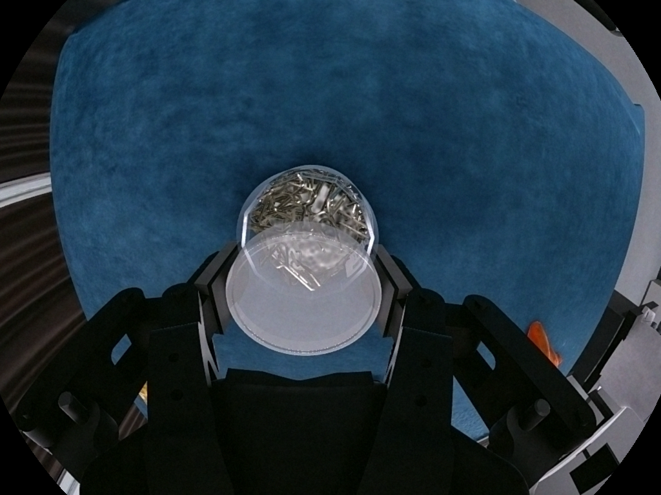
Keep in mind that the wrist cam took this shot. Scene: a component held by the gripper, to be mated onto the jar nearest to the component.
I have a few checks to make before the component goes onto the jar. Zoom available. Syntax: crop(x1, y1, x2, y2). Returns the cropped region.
crop(180, 80, 500, 400)
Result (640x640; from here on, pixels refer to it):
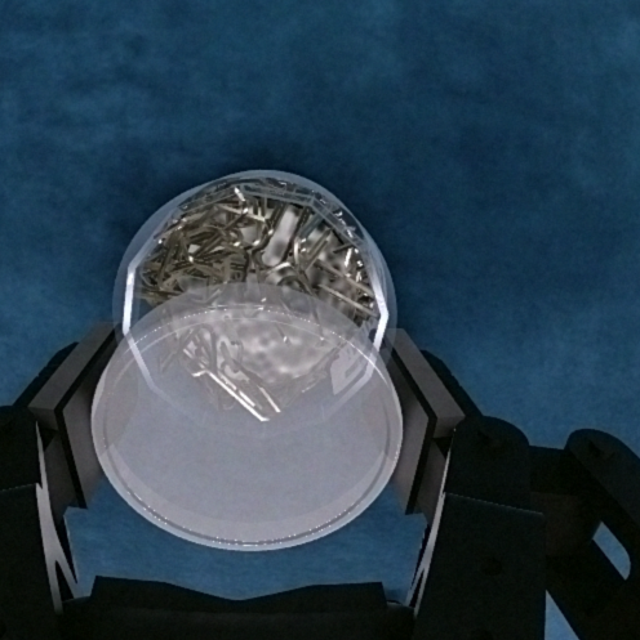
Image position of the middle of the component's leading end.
(247, 422)
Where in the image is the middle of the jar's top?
(251, 322)
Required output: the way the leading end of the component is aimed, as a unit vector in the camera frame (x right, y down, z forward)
[-0.06, -0.43, 0.90]
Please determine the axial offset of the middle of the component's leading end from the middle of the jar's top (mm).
4.4
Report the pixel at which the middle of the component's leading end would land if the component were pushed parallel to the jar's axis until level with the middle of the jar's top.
(248, 411)
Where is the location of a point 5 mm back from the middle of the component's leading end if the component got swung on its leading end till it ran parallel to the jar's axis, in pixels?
(244, 436)
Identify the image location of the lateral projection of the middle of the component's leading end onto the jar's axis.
(249, 331)
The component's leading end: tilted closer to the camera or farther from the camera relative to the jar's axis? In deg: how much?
4 deg closer
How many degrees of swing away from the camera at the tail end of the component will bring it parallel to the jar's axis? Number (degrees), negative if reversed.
-4
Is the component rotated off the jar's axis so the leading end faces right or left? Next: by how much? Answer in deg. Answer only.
4 deg left
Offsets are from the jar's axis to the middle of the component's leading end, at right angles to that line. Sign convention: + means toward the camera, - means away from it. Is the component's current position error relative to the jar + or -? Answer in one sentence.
The error is -.
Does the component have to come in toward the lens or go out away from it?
in
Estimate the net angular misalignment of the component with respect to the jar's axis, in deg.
6
